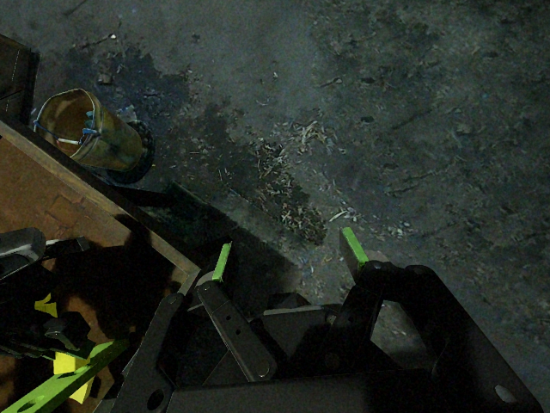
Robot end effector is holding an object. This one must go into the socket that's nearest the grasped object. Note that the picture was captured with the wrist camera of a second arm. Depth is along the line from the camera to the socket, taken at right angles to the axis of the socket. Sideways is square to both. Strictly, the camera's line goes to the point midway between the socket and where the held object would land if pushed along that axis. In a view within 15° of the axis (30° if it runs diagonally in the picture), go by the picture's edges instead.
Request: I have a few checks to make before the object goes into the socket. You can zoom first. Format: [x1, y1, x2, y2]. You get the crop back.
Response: [40, 310, 140, 410]
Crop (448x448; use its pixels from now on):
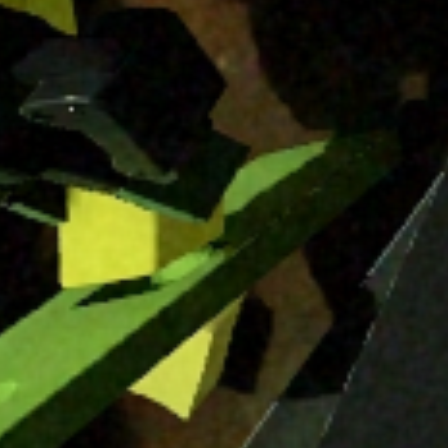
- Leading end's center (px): [146, 260]
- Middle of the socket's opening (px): [155, 272]
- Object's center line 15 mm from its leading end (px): [144, 215]
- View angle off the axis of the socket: 71°
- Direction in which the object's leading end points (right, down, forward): [0.19, 0.97, -0.12]
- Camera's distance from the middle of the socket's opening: 51.7 cm
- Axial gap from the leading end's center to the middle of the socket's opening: 8.5 mm
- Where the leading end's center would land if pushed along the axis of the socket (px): [151, 285]
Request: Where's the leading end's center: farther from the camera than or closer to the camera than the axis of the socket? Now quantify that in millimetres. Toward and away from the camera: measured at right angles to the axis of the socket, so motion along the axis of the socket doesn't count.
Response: Unclear from this view: somewhere between 20.0 mm closer and 3.0 mm closer. A closer look or another angle would help.
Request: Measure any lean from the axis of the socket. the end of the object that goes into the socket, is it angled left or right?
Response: left
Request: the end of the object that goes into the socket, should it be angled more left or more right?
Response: right
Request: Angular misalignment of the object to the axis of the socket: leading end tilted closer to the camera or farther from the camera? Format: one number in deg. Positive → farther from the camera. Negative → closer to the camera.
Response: -1
